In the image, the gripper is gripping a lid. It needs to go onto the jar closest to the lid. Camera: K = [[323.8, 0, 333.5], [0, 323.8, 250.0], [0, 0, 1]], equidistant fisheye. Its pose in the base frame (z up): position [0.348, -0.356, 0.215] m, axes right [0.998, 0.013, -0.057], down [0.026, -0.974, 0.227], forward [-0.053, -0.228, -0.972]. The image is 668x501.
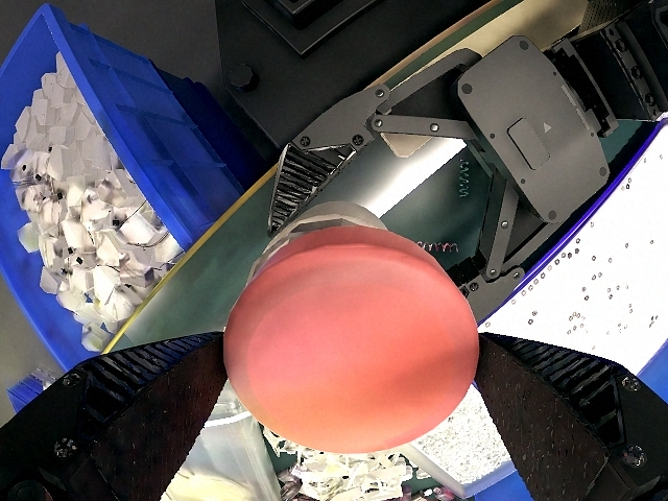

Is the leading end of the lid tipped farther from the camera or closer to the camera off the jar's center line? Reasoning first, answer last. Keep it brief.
If it were straight, the lid would be seen about 28° from end-on
It's seen about 31° from end-on
Its back end leans 31 - 28 = 3° farther from the camera, so its leading end points closer to the camera
So: Closer
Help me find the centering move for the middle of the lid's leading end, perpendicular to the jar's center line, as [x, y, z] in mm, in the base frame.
[-8.9, 0.4, 0.0]
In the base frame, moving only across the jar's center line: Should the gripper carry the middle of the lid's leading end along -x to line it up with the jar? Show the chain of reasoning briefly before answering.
Move right ≈ -8.9 mm, along [1.00, -0.06, 0.00]
Move farther from the camera ≈ 0.2 mm, along [-0.06, -1.00, 0.00]
x: -8.9 × 1.0 + 0.2 × -0.06 = -8.9 mm
So: Yes
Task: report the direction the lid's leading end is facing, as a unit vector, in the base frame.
[-0.01, 0.06, -1.00]
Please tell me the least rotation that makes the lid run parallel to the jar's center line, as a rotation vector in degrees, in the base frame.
[-3, -1, 0]
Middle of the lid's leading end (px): (351, 332)
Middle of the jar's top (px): (328, 318)
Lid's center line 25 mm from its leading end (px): (351, 374)
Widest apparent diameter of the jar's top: 178 px
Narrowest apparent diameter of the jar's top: 161 px
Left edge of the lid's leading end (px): (244, 321)
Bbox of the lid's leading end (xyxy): [245, 225, 457, 409]
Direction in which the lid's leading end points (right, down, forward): [0.05, -0.28, 0.96]
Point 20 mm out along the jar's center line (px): (324, 342)
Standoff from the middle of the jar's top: 10.8 mm
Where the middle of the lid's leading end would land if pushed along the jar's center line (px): (351, 319)
